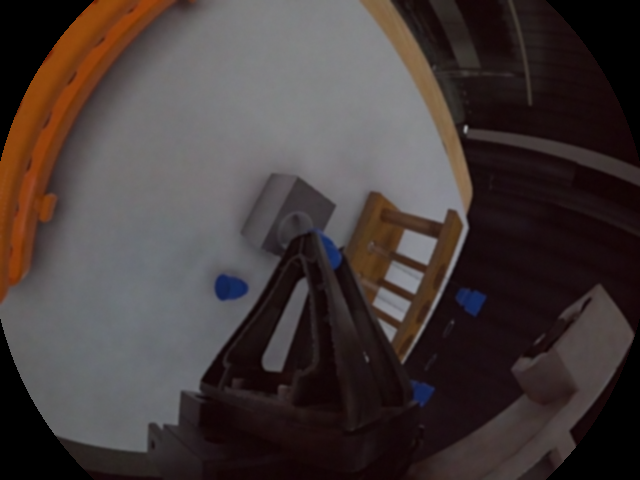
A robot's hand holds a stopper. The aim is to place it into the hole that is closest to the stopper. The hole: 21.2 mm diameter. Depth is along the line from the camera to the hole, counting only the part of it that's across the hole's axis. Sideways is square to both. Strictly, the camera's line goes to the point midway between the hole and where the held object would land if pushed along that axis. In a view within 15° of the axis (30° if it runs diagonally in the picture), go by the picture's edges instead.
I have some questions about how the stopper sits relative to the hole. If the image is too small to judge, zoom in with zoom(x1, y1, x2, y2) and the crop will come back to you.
zoom(260, 200, 370, 310)
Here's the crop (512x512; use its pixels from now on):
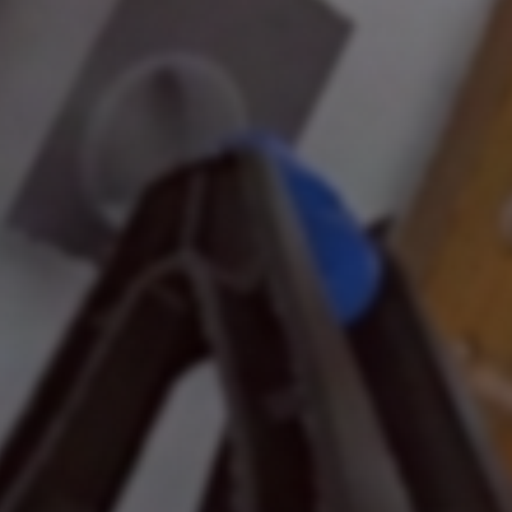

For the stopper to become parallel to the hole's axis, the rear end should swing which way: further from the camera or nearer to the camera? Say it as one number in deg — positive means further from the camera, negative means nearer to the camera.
1.2

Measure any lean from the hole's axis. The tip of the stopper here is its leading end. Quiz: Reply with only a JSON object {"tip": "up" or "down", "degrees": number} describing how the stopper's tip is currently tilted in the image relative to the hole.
{"tip": "up", "degrees": 8.1}

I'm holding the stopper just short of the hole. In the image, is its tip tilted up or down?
Up

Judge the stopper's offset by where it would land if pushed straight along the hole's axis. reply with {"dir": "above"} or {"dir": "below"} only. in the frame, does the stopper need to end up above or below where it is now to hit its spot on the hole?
{"dir": "above"}

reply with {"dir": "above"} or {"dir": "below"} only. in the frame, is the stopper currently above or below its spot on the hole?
{"dir": "below"}

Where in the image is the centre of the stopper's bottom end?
(237,203)

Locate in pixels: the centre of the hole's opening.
(167,151)

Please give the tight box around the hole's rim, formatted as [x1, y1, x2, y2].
[88, 63, 240, 236]

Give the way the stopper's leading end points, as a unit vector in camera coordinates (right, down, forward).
[-0.54, -0.40, 0.74]

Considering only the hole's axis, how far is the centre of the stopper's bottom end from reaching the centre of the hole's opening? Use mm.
15 mm

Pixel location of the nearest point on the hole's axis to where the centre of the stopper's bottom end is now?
(243,187)

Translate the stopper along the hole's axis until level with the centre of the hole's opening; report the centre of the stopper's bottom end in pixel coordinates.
(162,165)

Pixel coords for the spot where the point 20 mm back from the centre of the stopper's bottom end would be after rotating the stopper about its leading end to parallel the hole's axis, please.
(364,267)
